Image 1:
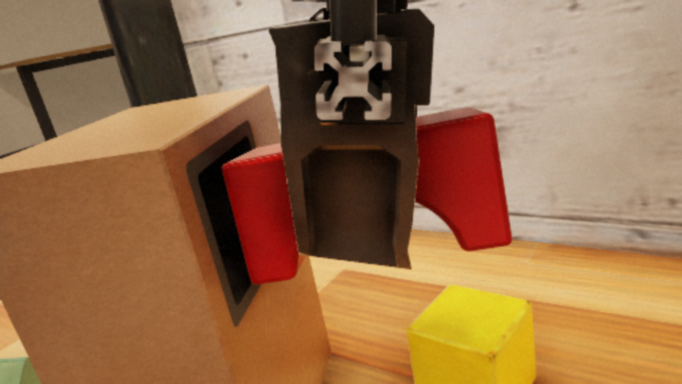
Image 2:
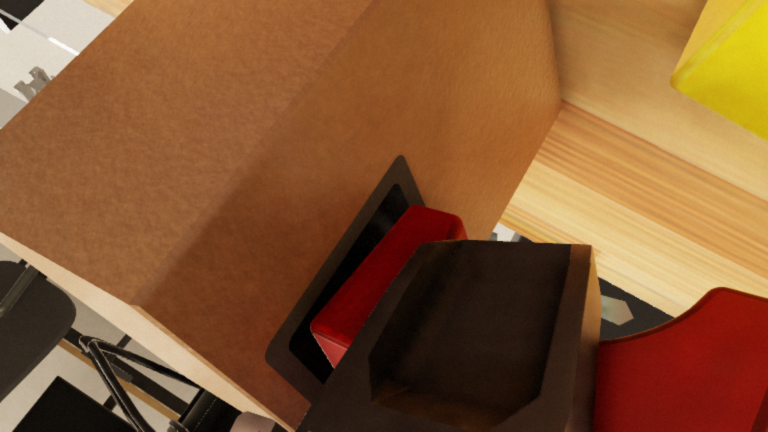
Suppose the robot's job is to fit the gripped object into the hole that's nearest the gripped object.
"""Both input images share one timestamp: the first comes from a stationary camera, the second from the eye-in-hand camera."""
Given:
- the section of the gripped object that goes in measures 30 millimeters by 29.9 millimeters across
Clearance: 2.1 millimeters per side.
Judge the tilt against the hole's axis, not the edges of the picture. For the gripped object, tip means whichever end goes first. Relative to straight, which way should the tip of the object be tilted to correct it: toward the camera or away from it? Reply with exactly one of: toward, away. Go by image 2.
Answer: toward
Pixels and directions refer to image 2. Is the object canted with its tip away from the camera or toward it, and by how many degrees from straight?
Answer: Tip away from the camera, 6°
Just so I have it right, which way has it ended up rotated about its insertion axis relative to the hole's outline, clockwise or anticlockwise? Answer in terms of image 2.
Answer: Clockwise
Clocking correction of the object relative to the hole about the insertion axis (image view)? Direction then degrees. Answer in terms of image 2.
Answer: CCW 9 deg
